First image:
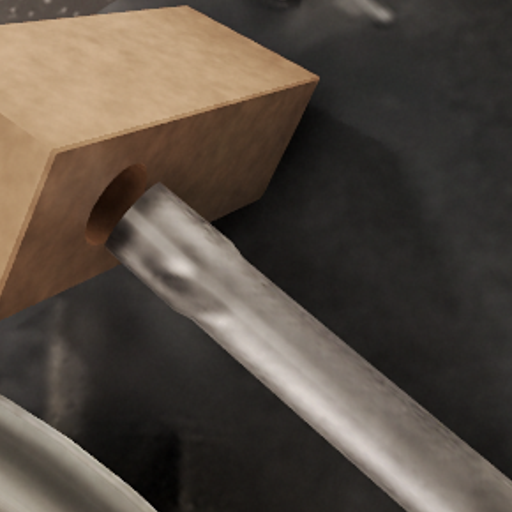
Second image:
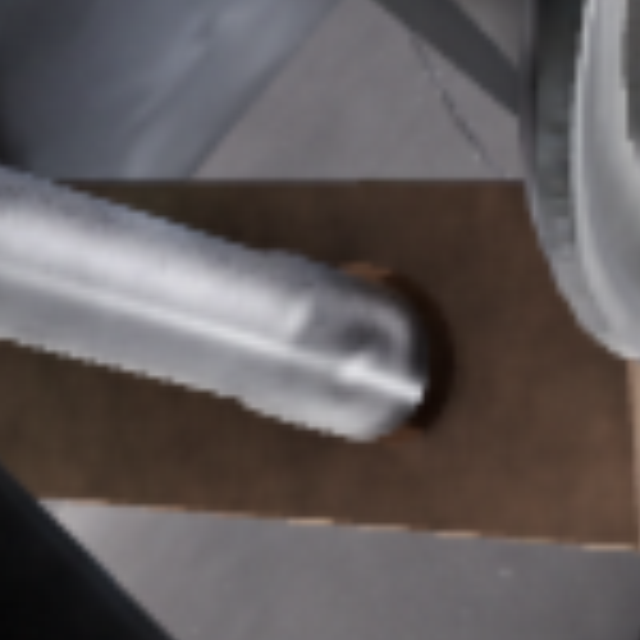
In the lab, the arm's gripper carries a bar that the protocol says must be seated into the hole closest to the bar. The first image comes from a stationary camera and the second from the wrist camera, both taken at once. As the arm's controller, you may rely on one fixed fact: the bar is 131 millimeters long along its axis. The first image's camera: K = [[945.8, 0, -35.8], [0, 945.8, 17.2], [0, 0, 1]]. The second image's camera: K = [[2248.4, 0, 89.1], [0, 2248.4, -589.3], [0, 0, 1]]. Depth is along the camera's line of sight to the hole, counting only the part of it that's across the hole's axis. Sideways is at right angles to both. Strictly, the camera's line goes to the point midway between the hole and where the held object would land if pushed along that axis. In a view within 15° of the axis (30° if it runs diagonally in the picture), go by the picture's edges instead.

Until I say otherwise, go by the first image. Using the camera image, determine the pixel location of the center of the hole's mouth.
(118, 206)
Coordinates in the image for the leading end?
(132, 215)
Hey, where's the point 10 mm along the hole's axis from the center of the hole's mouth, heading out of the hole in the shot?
(170, 244)
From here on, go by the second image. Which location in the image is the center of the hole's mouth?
(374, 349)
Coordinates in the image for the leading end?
(363, 354)
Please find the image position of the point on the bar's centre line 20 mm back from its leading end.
(226, 313)
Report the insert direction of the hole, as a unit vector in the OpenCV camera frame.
[0.56, 0.30, 0.77]
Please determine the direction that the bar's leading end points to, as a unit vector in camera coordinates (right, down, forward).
[0.65, 0.44, 0.62]
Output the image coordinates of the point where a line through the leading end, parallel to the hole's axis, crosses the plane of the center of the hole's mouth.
(378, 354)
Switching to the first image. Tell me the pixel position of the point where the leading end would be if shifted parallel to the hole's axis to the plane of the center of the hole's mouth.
(117, 204)
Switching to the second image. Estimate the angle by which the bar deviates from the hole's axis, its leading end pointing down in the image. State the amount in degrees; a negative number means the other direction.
10.7
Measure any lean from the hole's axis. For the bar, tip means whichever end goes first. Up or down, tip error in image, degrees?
Down 10.7°
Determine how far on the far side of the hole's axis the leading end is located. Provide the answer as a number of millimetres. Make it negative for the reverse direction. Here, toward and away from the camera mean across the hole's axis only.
-0.4
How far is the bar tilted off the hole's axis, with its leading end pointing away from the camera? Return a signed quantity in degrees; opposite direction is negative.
-6.8
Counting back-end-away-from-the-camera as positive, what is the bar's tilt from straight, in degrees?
6.8 degrees
